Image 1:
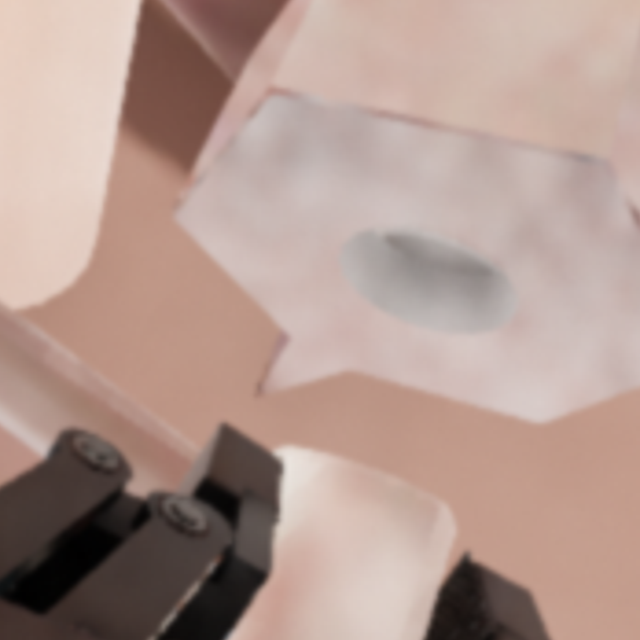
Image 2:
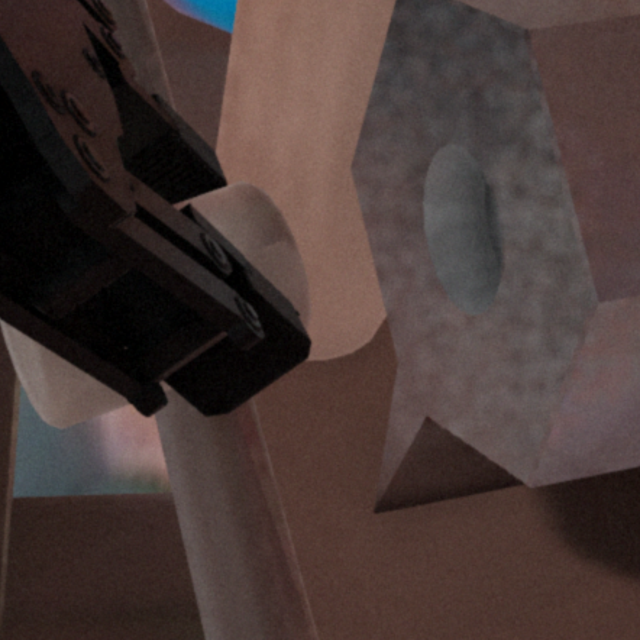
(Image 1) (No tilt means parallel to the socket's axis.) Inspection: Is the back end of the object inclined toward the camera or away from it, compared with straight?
The back end is inclined 11° away from the camera.
